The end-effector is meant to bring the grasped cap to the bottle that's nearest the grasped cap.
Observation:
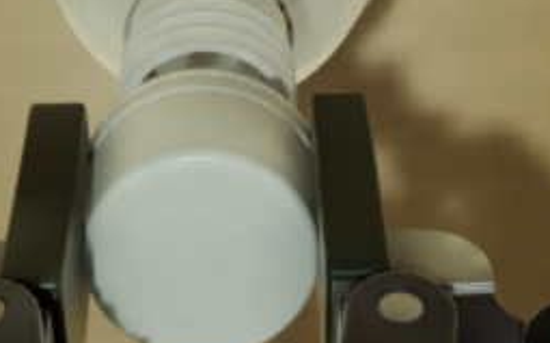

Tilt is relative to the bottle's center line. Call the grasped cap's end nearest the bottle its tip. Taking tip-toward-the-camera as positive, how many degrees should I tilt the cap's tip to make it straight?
11 degrees

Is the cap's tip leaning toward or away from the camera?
It's leaning away from the camera.
